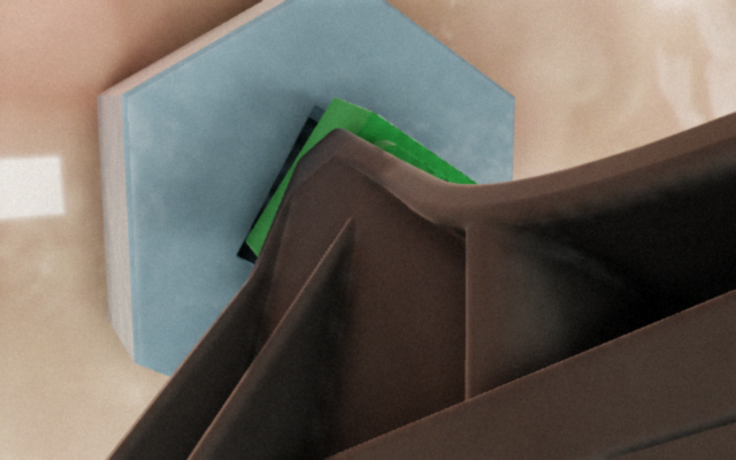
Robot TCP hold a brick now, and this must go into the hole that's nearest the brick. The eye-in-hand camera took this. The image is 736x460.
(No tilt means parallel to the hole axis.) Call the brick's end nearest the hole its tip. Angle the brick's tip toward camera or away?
toward
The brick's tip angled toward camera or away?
away
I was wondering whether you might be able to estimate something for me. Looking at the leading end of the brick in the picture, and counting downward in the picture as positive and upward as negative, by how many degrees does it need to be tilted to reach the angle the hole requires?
+8.5°
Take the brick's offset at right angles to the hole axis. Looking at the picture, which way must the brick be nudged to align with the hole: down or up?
Down
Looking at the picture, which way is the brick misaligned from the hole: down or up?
Up
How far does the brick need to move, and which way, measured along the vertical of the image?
2 mm toward the bottom
